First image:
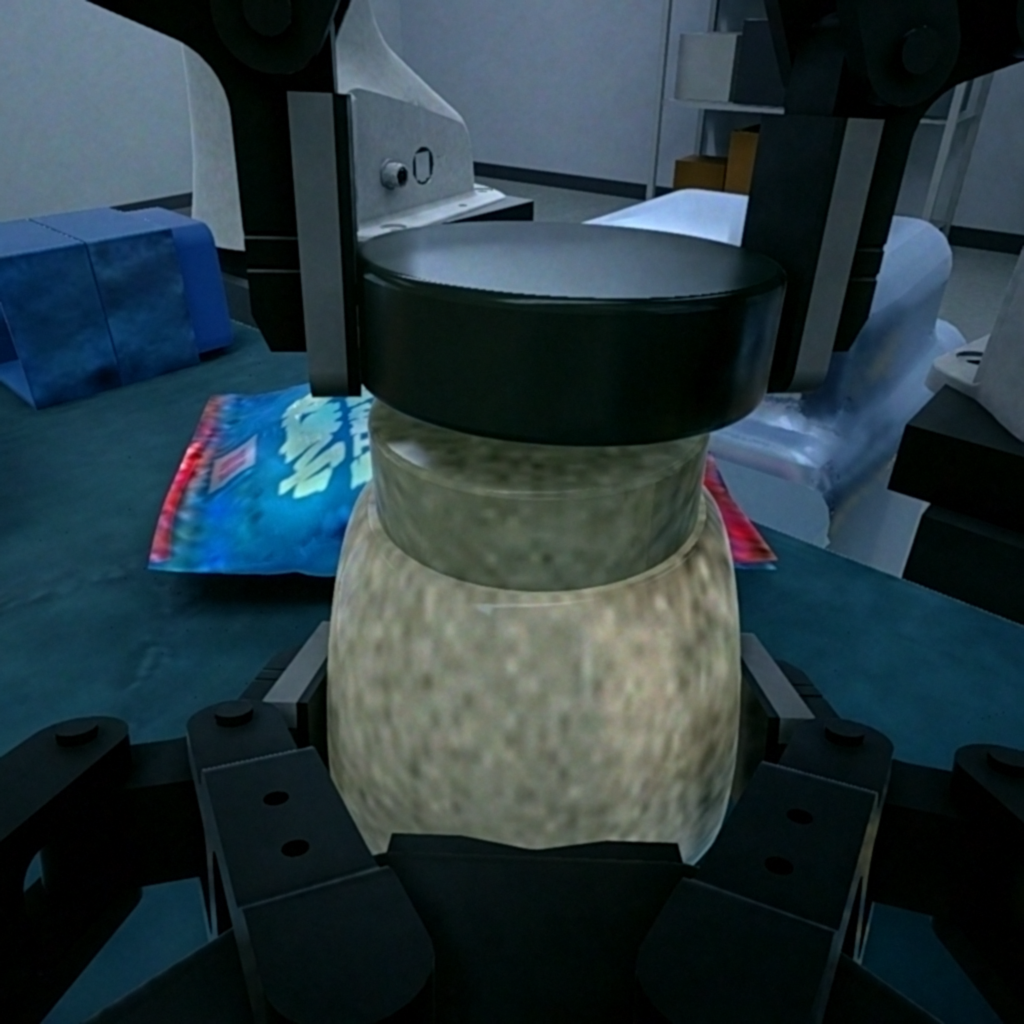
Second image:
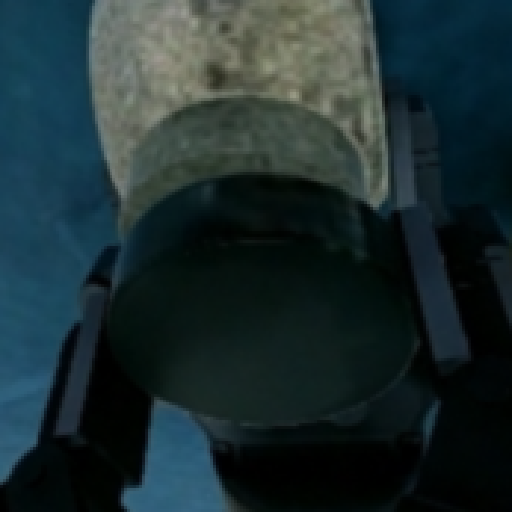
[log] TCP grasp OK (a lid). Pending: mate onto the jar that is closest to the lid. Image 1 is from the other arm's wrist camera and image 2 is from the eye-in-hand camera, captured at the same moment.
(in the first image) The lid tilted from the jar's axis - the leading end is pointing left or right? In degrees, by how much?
Left, 2°

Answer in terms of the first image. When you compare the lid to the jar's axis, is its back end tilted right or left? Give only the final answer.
Right

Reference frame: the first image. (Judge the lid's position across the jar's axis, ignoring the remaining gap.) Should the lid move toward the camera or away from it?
away

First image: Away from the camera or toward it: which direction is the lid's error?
Toward the camera.

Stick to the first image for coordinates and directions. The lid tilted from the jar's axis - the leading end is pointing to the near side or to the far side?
Near side

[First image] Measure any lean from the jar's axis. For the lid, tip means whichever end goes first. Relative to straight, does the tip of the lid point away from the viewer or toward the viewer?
toward

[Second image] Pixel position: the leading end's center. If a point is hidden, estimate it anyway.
(259, 278)

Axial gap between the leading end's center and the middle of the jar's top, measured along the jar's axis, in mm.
7 mm

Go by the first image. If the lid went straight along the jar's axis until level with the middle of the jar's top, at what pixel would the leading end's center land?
(557, 416)

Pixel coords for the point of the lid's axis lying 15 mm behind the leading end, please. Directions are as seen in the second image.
(259, 335)

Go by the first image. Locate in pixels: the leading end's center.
(559, 372)

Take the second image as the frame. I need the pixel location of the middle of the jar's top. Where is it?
(242, 242)

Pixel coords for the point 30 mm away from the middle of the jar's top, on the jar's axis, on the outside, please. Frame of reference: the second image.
(238, 364)

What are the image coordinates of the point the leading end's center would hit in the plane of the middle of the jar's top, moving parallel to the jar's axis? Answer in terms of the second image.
(260, 251)

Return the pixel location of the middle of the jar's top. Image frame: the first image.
(538, 405)

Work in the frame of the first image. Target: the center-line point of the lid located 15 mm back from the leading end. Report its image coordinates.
(565, 271)

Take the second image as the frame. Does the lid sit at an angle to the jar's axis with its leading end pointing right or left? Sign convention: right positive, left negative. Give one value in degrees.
-1
